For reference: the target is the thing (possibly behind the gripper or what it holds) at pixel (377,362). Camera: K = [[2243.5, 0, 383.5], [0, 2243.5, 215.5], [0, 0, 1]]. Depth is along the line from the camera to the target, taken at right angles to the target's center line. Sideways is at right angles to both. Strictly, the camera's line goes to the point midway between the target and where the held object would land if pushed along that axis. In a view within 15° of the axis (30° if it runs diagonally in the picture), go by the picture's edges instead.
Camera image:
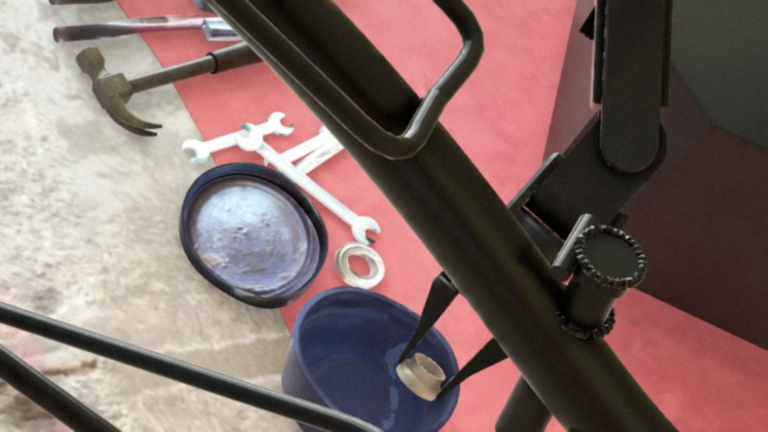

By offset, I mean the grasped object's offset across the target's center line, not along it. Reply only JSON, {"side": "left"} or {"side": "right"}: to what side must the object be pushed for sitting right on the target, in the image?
{"side": "left"}
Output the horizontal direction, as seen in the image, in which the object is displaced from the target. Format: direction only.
right
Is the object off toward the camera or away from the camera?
toward the camera
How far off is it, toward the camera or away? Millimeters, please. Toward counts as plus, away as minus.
+8.9 mm
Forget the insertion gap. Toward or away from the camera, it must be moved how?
Away from the camera
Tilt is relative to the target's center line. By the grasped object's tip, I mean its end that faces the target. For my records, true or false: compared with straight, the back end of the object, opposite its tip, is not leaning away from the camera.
False
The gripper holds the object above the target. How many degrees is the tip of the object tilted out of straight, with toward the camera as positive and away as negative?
+30°
